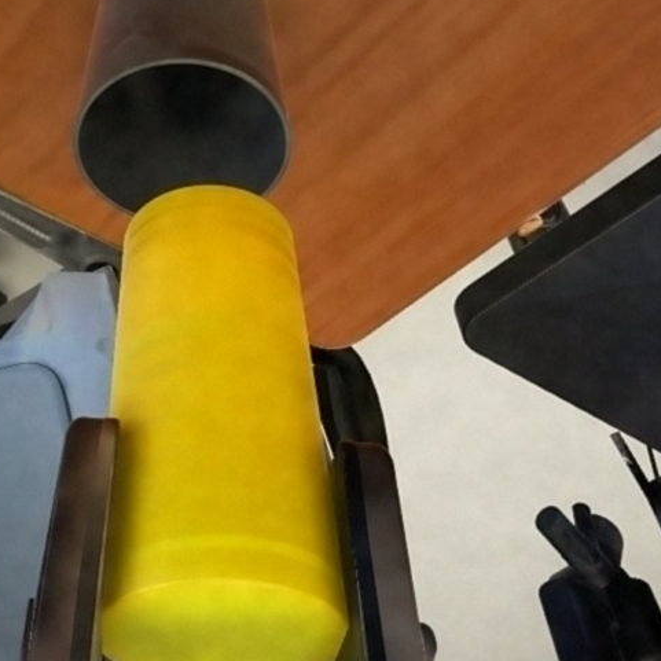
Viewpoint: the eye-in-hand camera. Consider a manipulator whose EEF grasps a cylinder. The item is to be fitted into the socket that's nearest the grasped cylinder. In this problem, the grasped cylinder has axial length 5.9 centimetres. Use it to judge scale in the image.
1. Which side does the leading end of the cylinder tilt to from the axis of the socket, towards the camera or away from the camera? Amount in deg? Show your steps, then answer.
If it were straight, the cylinder would be seen about 48° from end-on
It's seen about 47° from end-on
Its rear end leans 48 - 47 = 1° towards the camera, so its leading end points away from the camera
Answer: away, 1°
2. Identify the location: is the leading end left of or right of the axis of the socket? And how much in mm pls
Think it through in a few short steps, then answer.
Leading end at (208, 245), socket at (181, 149)
Gap along the axis ≈ 24.0 mm
Pushed straight in, it lands at (205, 155)
Its miss has a component of 24.1 px right
Scale that way ≈ 4.99 px/mm
Offset = 24.1 / 4.99 = 4.8 mm
Answer: right, 4.8 mm
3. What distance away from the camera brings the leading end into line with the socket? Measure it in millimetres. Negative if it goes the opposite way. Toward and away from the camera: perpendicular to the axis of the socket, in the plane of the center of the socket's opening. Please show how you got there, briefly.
Leading end at (208, 245), socket at (181, 149)
Gap along the axis ≈ 24.0 mm
Pushed straight in, it lands at (205, 155)
Its miss has a component of 6.4 px away from the camera
Scale that way ≈ 3.79 px/mm
Offset = 6.4 / 3.79 = 1.7 mm
Answer: -1.7
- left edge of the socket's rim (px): (78, 149)
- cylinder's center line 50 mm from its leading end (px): (217, 552)
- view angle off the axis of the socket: 41°
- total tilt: 0°
